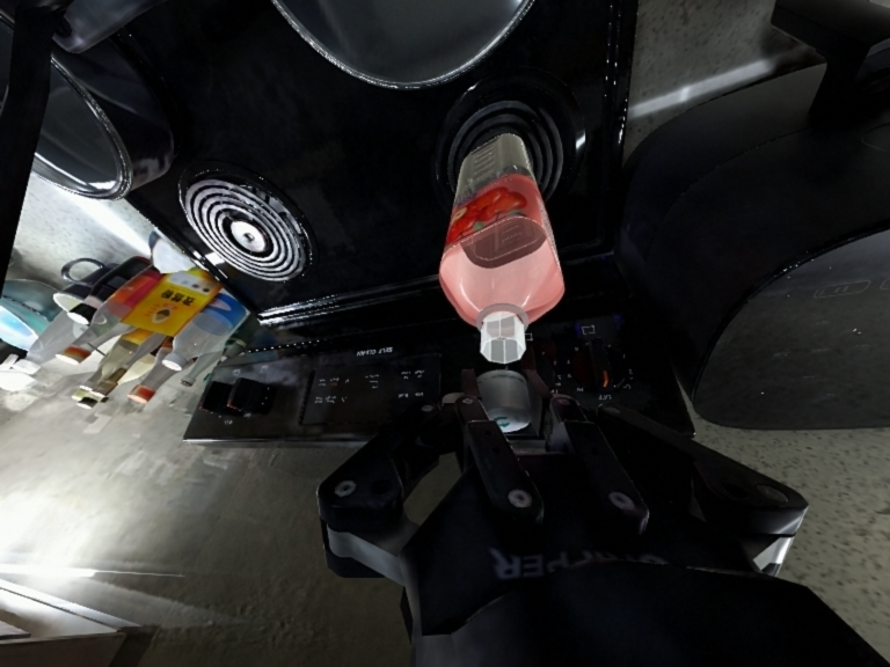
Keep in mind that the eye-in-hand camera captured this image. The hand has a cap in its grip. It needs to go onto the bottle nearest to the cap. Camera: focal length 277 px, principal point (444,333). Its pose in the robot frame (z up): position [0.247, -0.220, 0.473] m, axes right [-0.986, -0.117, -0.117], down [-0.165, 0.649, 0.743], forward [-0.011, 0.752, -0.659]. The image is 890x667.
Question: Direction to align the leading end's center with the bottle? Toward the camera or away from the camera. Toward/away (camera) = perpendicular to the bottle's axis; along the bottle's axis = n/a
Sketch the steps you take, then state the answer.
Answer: Leading end at (499,384), bottle at (502,350)
Gap along the axis ≈ 14.0 mm
Pushed straight on, it lands at (498,365)
Its miss has a component of 14.6 px away from the camera
Scale that way ≈ 0.99 px/mm
Offset = 14.6 / 0.99 = 14.7 mm
Final answer: Toward

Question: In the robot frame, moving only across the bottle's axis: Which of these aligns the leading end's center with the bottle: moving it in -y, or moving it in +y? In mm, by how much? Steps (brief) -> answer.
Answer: Move right ≈ 2.3 mm, along [-0.96, -0.27, 0.00]
Move away from the camera ≈ -14.7 mm, along [-0.27, 0.96, 0.00]
y: 2.3 × -0.27 + -14.7 × 0.96 = -14.7 mm
Final answer: 14.7 mm -y

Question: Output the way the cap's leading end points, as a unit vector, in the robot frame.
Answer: [0.11, 0.05, -0.99]

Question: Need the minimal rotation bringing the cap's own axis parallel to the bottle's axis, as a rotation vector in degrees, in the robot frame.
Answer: [-3, 6, 0]

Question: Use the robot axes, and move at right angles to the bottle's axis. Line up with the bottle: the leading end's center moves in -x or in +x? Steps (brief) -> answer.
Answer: Move right ≈ 2.3 mm, along [-0.96, -0.27, 0.00]
Move away from the camera ≈ -14.7 mm, along [-0.27, 0.96, 0.00]
x: 2.3 × -0.96 + -14.7 × -0.27 = 1.8 mm
Final answer: +x

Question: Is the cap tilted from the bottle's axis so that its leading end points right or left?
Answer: Left

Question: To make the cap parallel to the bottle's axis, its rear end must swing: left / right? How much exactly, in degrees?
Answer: 7° left

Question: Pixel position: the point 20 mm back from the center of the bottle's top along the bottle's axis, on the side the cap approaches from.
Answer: (503,379)

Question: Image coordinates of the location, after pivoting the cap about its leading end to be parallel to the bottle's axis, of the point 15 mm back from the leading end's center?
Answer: (499,407)
